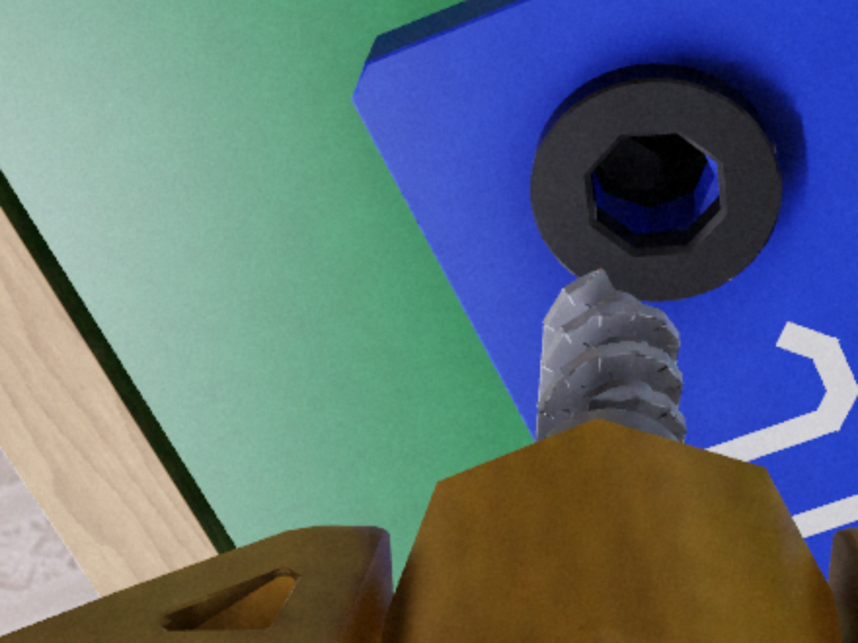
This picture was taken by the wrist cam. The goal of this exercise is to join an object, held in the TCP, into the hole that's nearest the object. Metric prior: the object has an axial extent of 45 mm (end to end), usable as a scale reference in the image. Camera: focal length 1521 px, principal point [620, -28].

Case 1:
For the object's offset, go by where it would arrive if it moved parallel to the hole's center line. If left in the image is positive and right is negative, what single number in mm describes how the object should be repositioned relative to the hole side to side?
-4 mm
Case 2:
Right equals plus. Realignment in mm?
4 mm
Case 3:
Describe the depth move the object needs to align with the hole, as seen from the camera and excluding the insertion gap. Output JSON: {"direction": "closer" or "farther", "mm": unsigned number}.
{"direction": "farther", "mm": 5}
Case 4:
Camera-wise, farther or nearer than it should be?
Nearer
